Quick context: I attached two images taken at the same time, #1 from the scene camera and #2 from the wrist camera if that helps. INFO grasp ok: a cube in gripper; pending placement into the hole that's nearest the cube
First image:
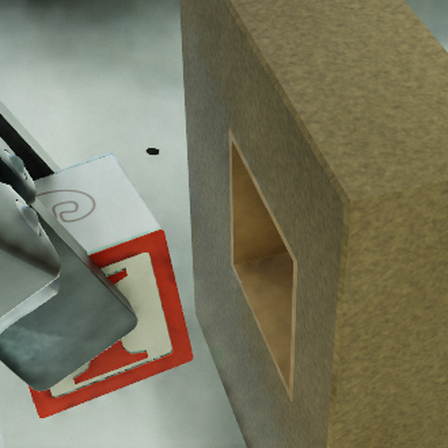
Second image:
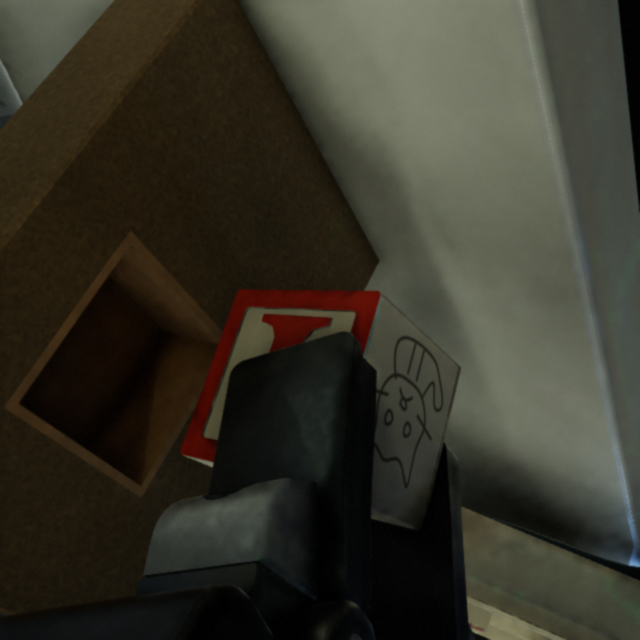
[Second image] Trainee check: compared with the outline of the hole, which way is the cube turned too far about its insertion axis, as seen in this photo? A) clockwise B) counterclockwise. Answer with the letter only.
B
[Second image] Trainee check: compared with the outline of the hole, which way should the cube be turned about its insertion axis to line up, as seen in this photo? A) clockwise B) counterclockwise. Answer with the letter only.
A
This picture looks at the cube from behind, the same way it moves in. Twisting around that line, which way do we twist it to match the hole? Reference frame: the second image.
Clockwise.
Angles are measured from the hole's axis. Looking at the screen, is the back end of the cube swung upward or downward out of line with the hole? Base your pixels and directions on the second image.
upward
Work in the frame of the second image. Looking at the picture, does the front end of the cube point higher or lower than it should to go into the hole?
lower
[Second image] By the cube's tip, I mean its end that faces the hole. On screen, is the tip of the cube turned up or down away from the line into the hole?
down
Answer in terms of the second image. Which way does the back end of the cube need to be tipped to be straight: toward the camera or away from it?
The back end needs to be tipped away from the camera.
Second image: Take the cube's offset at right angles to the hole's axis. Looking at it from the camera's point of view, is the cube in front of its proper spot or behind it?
behind
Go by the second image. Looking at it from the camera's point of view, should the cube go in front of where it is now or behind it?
front
